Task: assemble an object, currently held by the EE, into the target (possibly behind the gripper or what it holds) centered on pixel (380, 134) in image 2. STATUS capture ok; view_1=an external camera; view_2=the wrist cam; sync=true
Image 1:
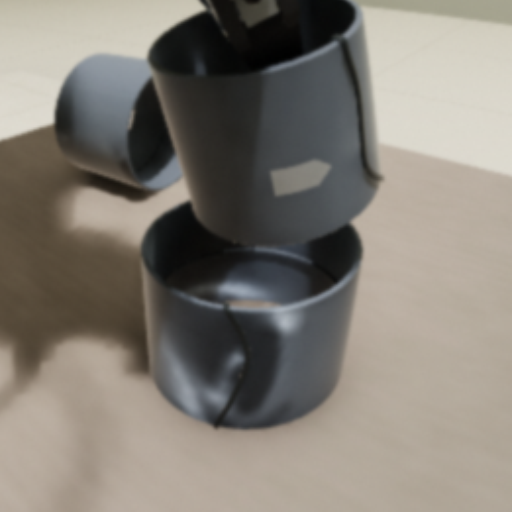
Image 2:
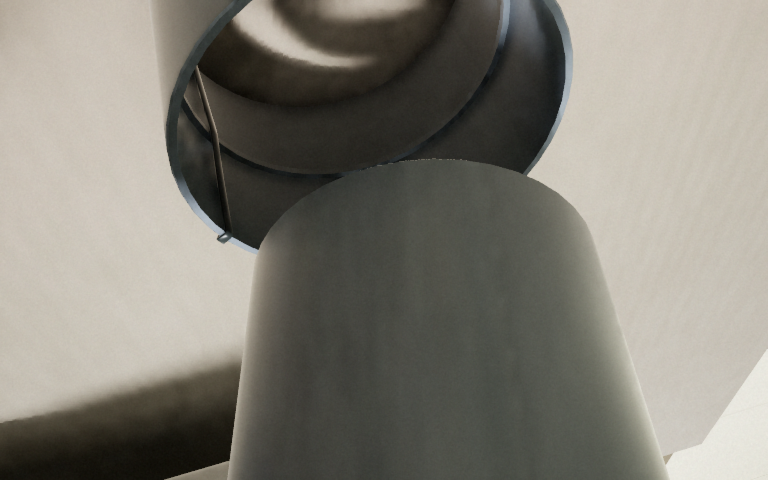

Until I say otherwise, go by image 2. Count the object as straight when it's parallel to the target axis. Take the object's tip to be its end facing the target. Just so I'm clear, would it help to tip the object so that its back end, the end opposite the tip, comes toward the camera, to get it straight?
No
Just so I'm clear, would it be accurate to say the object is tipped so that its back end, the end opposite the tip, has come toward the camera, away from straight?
Yes
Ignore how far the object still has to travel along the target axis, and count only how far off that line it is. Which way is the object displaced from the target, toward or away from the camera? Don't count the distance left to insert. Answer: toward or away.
away
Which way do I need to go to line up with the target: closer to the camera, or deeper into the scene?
Closer to the camera.
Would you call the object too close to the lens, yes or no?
No
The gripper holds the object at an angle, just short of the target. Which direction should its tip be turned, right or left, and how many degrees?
Left, 12.6 degrees
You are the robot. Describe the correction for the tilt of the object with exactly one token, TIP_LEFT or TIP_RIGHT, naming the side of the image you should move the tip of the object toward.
TIP_LEFT
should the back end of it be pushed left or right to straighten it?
right
